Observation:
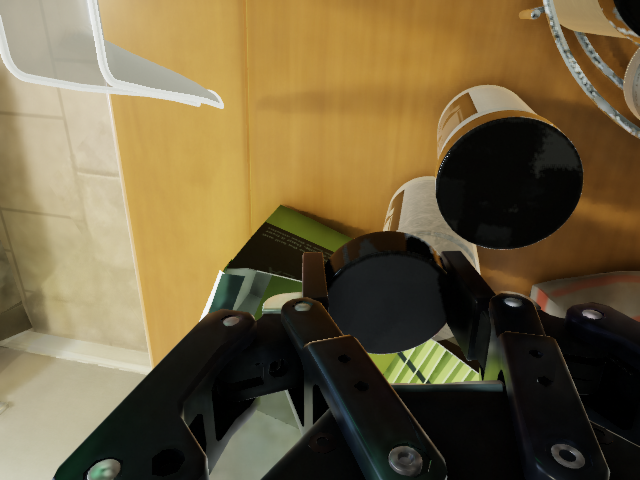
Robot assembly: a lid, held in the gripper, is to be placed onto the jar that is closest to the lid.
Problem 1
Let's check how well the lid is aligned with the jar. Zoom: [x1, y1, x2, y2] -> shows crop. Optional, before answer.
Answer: [290, 140, 560, 410]
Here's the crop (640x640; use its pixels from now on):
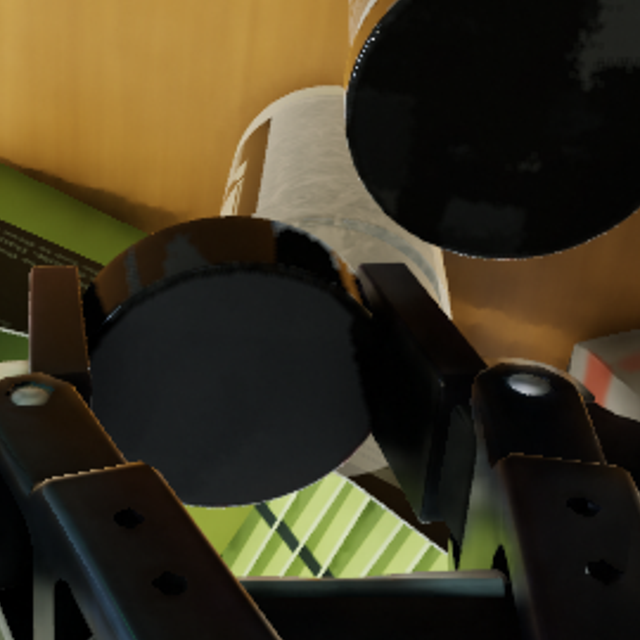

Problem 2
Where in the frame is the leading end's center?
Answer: (219, 342)

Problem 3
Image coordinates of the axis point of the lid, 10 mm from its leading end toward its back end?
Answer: (228, 385)

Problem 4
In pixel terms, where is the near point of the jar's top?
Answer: (336, 218)

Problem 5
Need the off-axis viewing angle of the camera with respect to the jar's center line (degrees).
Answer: 30 deg

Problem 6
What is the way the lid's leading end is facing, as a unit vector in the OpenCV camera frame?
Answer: [-0.02, -0.54, 0.84]

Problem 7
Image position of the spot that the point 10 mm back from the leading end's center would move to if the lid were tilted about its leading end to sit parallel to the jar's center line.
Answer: (212, 377)

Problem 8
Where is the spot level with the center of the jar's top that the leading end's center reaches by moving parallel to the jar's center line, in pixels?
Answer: (233, 270)

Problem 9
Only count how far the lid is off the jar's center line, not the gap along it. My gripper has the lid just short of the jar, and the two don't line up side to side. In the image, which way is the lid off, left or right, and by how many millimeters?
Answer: Left, 15.9 mm

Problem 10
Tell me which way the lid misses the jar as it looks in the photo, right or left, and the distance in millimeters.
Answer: Left, 15.9 millimeters

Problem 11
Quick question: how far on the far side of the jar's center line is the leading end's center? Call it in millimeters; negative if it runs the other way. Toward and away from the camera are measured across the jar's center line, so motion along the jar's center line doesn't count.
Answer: -9.7

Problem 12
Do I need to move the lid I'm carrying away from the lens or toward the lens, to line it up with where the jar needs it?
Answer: I need to move it away from the lens.

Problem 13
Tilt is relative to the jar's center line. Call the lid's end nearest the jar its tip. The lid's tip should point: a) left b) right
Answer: b

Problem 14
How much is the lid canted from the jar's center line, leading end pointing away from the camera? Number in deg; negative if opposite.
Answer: -7

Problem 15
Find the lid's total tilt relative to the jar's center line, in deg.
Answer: 15 deg
